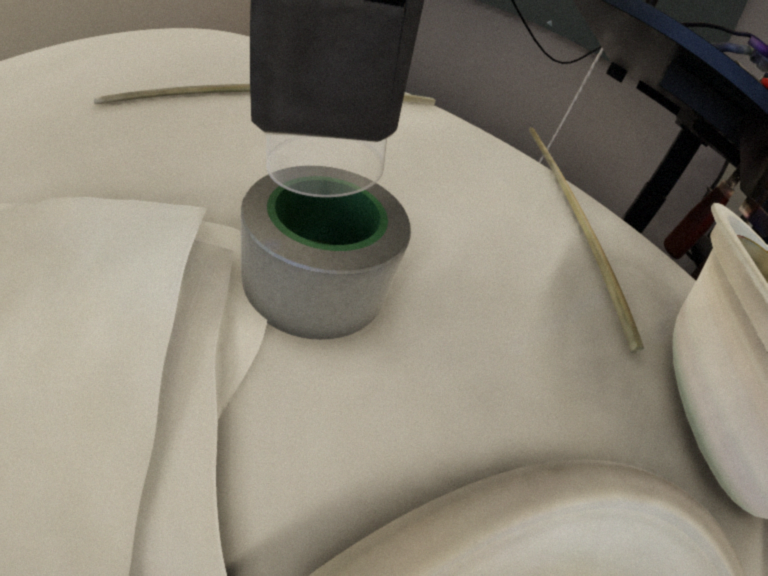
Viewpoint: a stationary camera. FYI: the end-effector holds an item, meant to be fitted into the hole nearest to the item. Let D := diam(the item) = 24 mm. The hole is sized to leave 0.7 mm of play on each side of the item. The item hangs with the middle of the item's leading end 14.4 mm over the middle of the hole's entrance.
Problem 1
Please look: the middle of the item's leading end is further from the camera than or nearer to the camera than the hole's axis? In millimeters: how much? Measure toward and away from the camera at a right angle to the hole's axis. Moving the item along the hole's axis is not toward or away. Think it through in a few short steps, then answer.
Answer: Lower end at (325, 161), hole at (328, 208)
Gap along the axis ≈ 14.4 mm
Pushed straight in, it lands at (314, 216)
Its miss has a component of 10.2 px nearer to the camera
Scale that way ≈ 2.56 px/mm
Offset = 10.2 / 2.56 = 4.0 mm
Answer: nearer, 4.0 mm
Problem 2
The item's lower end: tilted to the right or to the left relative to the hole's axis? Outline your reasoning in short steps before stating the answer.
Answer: Lower end at (325, 161)
10 mm back along its center line: (327, 118)
If it were straight, that would be at (334, 117)
The difference has a component of 6.4 px to the left
At about 5.26 px/mm, that's 6.4 / 5.26 = 1.2 mm
Its back end leans asin(1.2 / 10) = 7° that way, so its lower end points to the right
Answer: right
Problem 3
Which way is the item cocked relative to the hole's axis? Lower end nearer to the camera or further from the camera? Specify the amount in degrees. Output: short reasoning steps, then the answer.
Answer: Lower end at (325, 161)
10 mm back along its center line: (327, 118)
If it were straight, that would be at (334, 117)
The difference has a component of 1.3 px nearer to the camera
At about 1.92 px/mm, that's 1.3 / 1.92 = 0.7 mm
Its back end leans asin(0.7 / 10) = 4° that way, so its lower end points further from the camera
Answer: further, 4 degrees
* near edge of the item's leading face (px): (317, 197)
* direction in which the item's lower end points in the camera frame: [-0.14, 0.62, 0.77]
